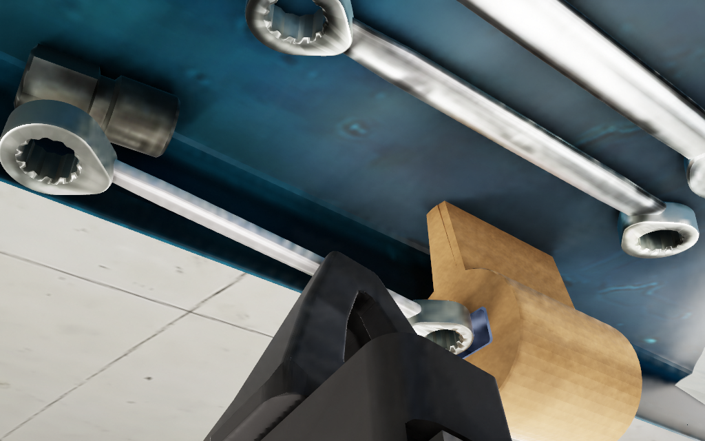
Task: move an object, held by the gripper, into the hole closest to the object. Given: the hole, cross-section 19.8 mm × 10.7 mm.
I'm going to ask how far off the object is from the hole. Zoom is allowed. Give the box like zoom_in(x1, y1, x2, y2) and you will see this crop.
zoom_in(380, 271, 550, 441)
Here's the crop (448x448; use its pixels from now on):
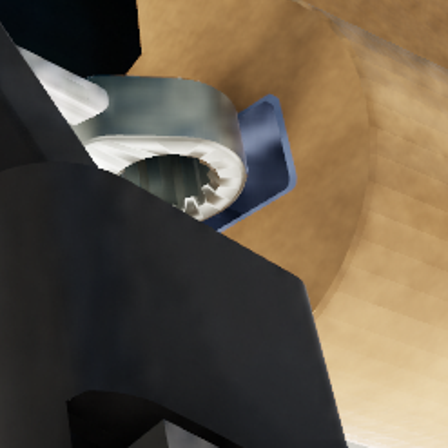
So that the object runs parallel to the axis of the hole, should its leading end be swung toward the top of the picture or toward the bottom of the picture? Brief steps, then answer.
Leading end at (218, 181)
20 mm back along its center line: (75, 115)
If it were straight, that would be at (78, 126)
The difference has a component of 9.6 px toward the top of the picture
At about 10.12 px/mm, that's 9.6 / 10.12 = 0.9 mm
Its back end leans asin(0.9 / 20) = 3° that way, so its leading end points toward the bottom of the picture
Final answer: up
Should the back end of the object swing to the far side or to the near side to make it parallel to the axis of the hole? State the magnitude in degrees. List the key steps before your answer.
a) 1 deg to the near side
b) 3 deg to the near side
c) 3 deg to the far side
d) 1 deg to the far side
Leading end at (218, 181)
20 mm back along its center line: (75, 115)
If it were straight, that would be at (78, 126)
The difference has a component of 6.8 px to the far side
At about 6.38 px/mm, that's 6.8 / 6.38 = 1.1 mm
Its back end leans asin(1.1 / 20) = 3° that way, so its leading end points to the near side
Final answer: b
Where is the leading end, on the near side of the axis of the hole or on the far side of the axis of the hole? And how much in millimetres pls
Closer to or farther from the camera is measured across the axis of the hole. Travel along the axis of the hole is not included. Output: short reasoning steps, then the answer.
Leading end at (218, 181), hole at (212, 182)
Gap along the axis ≈ 1.2 mm
Pushed straight in, it lands at (226, 184)
Its miss has a component of 13.3 px to the near side
Scale that way ≈ 6.65 px/mm
Offset = 13.3 / 6.65 = 2.0 mm
Final answer: 2.0 mm to the near side
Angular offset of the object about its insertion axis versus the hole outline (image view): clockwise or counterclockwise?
counterclockwise
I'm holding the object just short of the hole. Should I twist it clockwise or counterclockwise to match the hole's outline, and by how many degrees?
Clockwise, 2 degrees.
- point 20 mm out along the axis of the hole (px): (74, 129)
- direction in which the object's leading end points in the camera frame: [0.78, 0.40, 0.48]
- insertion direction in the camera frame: [0.77, 0.35, 0.53]
